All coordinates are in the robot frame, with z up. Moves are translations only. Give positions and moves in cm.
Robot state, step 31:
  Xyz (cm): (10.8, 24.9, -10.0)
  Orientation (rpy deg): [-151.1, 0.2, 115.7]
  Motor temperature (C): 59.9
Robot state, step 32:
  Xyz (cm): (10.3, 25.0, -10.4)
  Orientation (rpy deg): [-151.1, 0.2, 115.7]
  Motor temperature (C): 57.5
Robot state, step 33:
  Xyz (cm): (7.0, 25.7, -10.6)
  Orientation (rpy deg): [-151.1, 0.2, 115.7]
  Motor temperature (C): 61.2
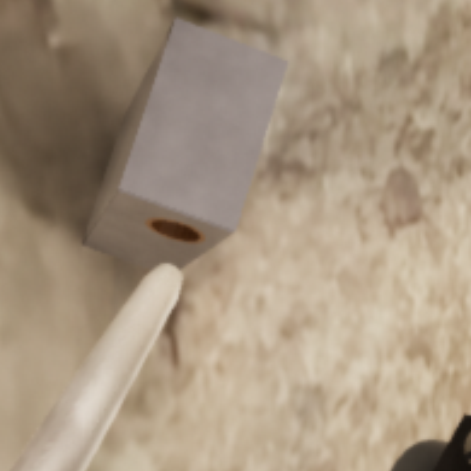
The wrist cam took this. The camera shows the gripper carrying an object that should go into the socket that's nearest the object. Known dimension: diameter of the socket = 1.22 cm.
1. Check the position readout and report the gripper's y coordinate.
25.7 cm
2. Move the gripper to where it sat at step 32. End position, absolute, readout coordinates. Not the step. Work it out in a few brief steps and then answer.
Now at (7.0, 25.7, -10.6)
Move by (3.3, -0.7, 0.2)
x: 7.0 + 3.3 = 10.3
y: 25.7 - 0.7 = 25.0
z: -10.6 + 0.2 = -10.4
So: (10.3, 25.0, -10.4)
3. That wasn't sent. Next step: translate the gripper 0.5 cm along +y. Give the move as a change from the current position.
(0.0, 0.5, 0.0)
